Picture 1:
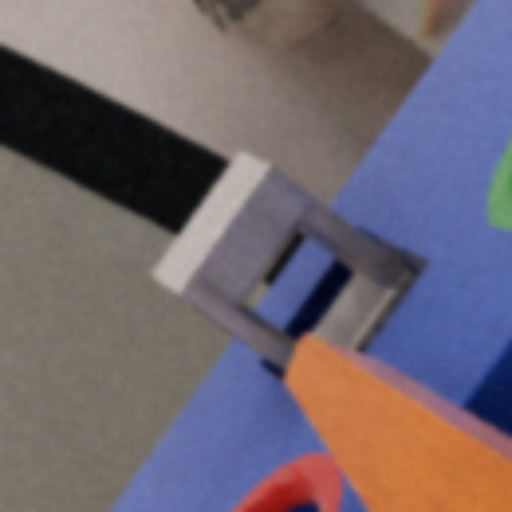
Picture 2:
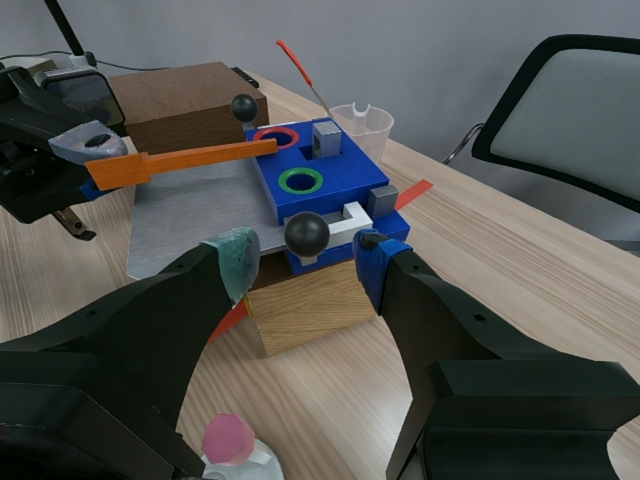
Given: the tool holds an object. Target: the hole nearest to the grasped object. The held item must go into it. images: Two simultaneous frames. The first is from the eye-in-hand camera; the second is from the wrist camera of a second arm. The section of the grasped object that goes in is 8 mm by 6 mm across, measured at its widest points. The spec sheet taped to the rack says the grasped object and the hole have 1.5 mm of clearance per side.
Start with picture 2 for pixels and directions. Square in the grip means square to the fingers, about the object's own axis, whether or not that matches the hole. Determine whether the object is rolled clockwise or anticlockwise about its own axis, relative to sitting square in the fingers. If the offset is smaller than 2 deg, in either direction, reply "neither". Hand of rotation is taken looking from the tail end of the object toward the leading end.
Anticlockwise
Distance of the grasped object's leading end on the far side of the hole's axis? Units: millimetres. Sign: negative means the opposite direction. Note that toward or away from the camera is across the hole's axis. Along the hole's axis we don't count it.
3.0
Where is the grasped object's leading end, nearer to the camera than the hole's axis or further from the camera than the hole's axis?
Further
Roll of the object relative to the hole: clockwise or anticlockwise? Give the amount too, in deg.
Anticlockwise, 14 deg
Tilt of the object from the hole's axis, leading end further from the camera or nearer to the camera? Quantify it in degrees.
Further, 1 deg
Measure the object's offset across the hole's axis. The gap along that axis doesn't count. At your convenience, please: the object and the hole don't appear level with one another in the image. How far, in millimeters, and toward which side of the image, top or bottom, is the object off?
Toward the top, 4.8 mm
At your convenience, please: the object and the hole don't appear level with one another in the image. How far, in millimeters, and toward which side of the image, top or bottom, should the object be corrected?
Toward the bottom, 4.8 mm
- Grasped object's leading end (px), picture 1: (332, 372)
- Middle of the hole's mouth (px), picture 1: (317, 297)
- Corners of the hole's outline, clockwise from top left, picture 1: (301, 225), (390, 289), (332, 369), (243, 305)
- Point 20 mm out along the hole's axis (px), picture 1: (369, 331)
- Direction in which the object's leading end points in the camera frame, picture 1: [-0.21, -0.17, 0.96]
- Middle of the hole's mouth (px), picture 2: (316, 146)
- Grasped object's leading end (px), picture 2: (276, 145)
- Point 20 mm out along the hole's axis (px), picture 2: (288, 151)
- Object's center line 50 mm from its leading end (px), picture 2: (196, 158)
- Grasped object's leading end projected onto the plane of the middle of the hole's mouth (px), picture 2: (314, 138)
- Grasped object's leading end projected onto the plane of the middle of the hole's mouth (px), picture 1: (267, 323)
